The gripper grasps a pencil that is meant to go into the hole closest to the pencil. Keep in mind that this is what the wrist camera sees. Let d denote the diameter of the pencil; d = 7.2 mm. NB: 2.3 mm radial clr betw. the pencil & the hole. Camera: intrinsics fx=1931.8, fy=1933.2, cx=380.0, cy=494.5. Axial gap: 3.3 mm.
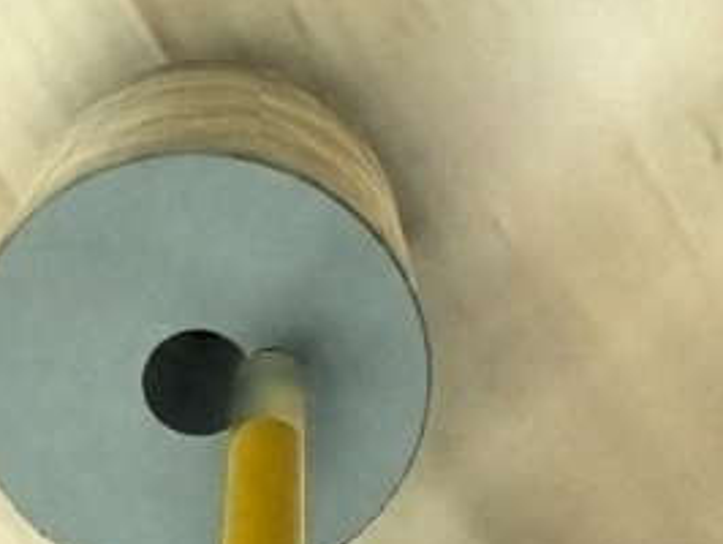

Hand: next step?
Tilt the pencil's back end 12° toward the camera, pivoting on its leading end. Shift the pencil 7.4 mm left and 2.9 mm away from the camera. Then guide it straight in.
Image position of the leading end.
[270, 370]
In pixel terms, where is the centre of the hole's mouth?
[198, 383]
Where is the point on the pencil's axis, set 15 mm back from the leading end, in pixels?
[267, 449]
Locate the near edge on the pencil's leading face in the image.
[272, 344]
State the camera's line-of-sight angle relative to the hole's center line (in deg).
19°
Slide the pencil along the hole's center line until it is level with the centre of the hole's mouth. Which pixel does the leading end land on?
[270, 360]
